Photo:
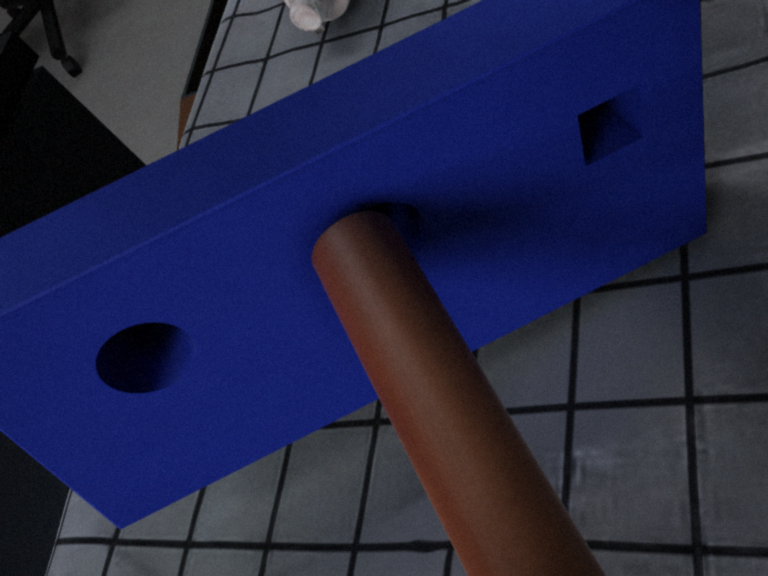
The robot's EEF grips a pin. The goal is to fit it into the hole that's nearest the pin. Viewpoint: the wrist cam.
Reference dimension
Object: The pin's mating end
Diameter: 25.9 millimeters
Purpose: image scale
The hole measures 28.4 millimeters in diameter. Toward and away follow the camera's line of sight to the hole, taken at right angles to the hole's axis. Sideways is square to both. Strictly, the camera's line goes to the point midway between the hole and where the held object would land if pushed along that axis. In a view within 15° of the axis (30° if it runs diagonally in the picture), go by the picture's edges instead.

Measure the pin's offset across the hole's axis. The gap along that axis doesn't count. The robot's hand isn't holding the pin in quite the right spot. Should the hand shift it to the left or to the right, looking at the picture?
It should shift it to the right.
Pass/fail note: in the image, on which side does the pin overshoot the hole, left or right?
Left
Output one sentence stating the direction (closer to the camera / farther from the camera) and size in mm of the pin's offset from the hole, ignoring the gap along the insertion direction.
The pin is 7.6 mm closer to the camera.
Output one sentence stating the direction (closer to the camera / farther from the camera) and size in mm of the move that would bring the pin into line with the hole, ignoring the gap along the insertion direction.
Move it 7.6 mm farther from the camera.
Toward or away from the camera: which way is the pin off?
Toward the camera
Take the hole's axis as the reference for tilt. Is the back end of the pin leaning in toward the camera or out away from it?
away
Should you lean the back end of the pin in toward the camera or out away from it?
toward
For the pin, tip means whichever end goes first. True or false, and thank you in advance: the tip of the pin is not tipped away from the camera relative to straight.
True
